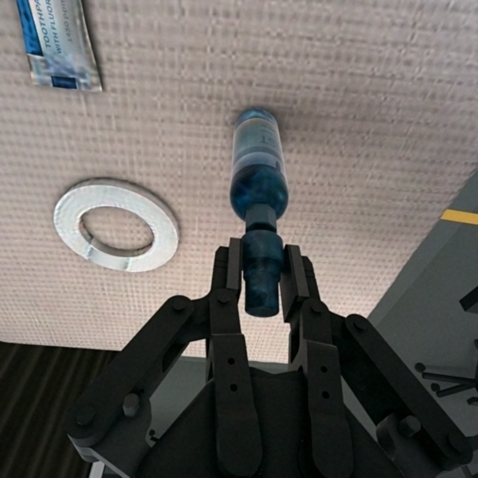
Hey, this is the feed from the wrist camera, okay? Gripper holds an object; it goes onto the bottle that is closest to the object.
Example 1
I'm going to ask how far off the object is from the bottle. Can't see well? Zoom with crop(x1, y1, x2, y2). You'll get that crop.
crop(220, 190, 390, 360)
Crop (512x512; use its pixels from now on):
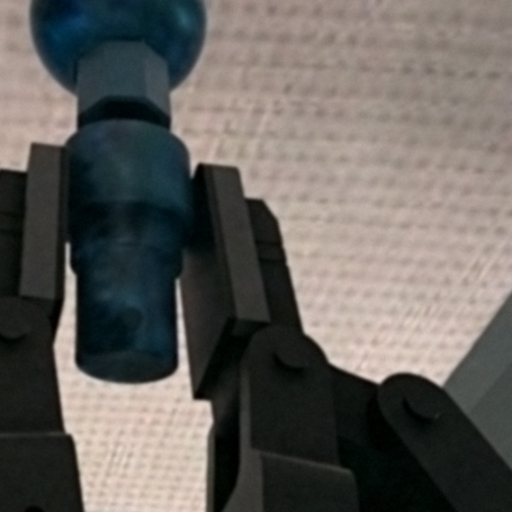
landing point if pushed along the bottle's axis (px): (125, 141)
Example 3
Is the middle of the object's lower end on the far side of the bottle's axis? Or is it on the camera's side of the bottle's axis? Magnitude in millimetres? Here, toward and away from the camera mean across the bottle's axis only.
far side, 2.3 mm
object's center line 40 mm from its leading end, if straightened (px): (133, 330)
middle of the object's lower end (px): (125, 154)
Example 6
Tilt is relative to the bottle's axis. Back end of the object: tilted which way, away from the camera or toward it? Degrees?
Away from the camera, 12°
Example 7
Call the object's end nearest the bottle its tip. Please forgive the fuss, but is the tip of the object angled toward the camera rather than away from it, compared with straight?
Yes
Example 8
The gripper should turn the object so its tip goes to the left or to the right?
So the tip goes to the left.
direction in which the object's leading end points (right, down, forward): [0.06, -0.83, 0.56]
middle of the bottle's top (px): (123, 132)
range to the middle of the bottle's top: 18.2 cm
